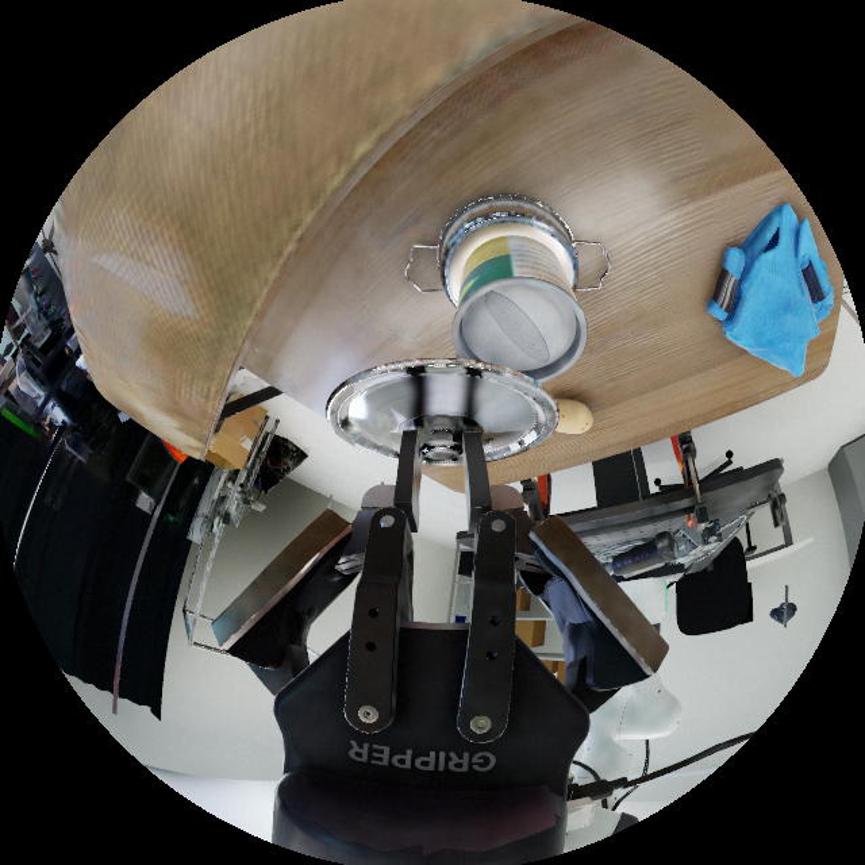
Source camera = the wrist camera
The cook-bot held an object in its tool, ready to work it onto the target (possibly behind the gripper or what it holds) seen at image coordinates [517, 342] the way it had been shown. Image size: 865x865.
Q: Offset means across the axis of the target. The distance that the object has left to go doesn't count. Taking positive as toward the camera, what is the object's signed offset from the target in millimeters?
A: -13.3 mm
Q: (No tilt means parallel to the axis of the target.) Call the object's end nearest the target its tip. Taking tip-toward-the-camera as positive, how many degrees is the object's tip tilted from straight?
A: 10 degrees
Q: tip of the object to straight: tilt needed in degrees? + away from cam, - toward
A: +10°
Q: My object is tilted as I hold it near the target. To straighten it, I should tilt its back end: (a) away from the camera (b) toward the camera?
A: b
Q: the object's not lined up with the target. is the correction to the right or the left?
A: to the right
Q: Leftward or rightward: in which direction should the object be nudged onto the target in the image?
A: Rightward
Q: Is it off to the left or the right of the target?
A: left
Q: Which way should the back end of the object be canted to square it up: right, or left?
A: It should be canted left.
